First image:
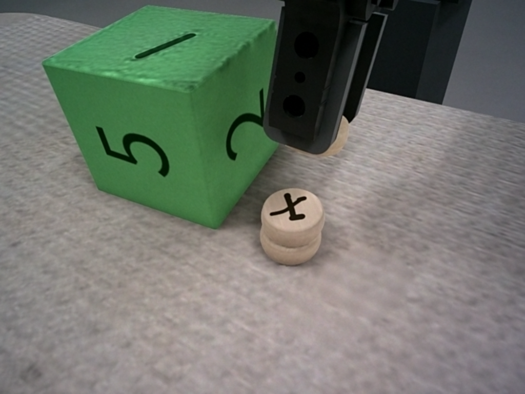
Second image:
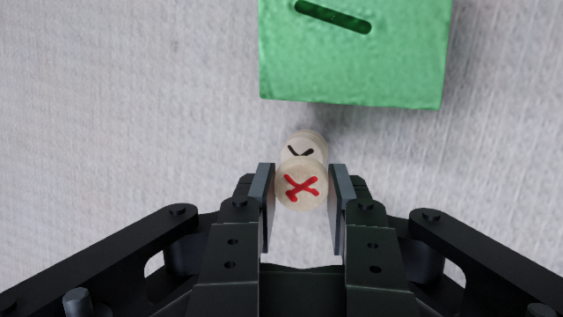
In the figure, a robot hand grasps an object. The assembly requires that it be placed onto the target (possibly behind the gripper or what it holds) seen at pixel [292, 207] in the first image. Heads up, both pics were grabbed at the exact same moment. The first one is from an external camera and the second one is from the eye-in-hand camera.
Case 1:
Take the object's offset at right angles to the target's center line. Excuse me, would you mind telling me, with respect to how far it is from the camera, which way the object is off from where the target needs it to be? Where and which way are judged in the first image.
Too far from the camera
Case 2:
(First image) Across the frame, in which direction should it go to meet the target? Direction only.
left
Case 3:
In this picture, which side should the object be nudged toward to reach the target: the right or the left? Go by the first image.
It should be nudged toward the left.
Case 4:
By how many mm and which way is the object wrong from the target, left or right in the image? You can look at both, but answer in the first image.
5.3 mm right
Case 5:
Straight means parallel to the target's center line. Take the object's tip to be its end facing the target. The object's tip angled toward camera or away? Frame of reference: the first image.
toward
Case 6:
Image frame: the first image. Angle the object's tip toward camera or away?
away
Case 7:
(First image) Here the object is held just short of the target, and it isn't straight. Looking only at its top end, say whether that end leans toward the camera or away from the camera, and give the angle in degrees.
Away from the camera, 11.0°
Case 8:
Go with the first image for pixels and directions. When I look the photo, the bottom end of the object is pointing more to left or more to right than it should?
left
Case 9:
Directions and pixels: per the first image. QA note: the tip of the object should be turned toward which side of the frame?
Right
